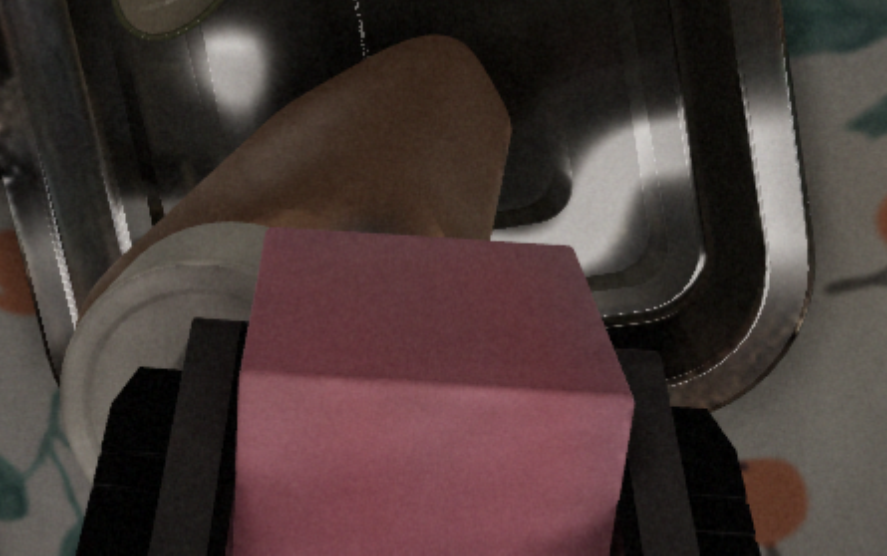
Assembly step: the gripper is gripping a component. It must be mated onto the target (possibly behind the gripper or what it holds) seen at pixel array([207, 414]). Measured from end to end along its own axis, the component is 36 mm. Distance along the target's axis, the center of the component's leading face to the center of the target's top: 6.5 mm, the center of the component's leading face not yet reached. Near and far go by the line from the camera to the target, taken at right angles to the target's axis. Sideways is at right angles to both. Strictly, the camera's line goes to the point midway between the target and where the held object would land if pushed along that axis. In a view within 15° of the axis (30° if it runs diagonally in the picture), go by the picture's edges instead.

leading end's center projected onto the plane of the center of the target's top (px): (415, 343)

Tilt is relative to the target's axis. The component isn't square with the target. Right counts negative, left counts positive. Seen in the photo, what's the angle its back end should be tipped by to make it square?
10°

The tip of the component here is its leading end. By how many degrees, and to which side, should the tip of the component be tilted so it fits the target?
10° to the right
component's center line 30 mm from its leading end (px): (420, 507)

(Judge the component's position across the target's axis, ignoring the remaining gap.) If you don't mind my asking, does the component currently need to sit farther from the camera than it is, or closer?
farther

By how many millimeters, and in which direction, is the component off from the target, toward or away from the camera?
21.2 mm toward the camera

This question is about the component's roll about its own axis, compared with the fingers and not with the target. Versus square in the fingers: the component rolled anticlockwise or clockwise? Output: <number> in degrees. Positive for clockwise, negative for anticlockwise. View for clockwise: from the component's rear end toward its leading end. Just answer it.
-1

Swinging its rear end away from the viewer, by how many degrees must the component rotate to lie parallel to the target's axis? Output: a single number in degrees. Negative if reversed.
-1

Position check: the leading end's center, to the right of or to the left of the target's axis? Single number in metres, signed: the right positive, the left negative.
0.0197

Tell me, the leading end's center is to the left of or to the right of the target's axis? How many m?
right, 0.0197 m
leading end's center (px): (409, 363)
